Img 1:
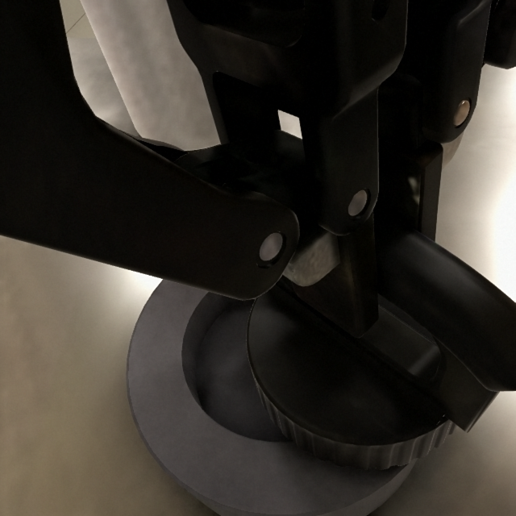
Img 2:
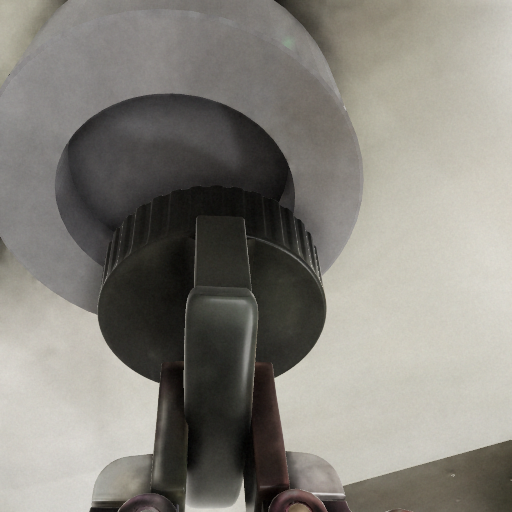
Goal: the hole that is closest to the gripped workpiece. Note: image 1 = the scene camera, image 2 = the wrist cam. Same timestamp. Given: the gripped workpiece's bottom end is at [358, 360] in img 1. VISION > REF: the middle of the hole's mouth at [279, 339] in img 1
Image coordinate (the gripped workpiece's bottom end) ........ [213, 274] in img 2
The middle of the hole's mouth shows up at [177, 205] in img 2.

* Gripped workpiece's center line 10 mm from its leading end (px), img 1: [359, 345]
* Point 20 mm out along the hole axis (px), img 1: [272, 311]
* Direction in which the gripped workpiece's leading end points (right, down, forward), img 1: [0.15, 0.61, 0.78]
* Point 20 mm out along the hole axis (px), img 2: [173, 247]
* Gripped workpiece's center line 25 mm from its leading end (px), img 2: [214, 330]
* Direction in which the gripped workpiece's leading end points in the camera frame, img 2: [-0.07, -0.63, 0.77]
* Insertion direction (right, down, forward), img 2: [-0.06, -0.65, 0.76]
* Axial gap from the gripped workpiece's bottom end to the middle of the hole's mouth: 1.9 mm
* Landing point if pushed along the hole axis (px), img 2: [213, 270]
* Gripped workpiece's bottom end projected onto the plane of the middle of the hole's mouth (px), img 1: [358, 362]

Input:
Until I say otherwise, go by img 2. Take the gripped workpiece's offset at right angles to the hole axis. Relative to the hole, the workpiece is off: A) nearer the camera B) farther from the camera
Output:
B

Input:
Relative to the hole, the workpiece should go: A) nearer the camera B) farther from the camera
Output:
A

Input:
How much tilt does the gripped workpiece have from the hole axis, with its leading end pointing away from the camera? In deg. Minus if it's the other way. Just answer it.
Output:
1.1

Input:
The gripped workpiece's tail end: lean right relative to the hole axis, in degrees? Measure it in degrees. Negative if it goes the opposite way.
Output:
0.7

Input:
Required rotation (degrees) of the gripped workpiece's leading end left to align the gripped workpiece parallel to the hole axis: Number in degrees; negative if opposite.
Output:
-0.7

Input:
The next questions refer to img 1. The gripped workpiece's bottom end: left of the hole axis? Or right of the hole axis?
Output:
Right
